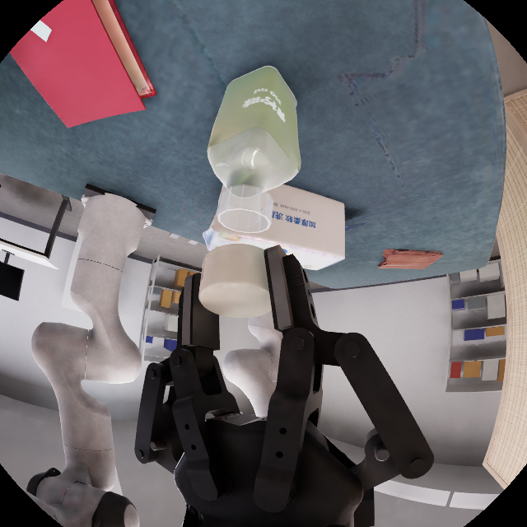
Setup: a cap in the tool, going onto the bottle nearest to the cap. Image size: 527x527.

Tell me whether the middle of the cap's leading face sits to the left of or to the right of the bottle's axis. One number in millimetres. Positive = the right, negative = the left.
+1

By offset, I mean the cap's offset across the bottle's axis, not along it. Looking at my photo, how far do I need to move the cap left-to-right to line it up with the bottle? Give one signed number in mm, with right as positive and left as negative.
-1 mm

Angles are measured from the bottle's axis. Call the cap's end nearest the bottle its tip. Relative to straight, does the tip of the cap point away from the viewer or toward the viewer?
away

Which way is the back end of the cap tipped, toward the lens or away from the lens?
Toward the lens

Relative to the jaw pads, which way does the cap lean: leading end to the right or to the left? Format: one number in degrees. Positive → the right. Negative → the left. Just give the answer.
+2

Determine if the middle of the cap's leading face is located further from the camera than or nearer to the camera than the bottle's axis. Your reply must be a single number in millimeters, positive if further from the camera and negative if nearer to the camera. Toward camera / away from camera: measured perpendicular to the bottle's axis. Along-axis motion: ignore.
-11

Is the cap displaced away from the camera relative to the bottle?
No

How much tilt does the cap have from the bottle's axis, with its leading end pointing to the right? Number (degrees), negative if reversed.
-4

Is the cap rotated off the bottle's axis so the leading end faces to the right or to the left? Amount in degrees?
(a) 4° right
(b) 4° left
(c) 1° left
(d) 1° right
b

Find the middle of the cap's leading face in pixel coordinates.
(240, 268)

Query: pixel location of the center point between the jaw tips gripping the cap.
(238, 278)

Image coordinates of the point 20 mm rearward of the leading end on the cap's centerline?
(238, 303)

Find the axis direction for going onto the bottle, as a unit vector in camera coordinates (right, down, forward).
[0.10, -0.95, 0.28]

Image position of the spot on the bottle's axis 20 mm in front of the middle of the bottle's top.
(239, 253)

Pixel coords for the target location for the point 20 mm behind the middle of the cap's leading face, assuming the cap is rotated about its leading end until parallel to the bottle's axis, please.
(235, 307)

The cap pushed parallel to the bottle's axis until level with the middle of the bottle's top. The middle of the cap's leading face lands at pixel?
(247, 213)
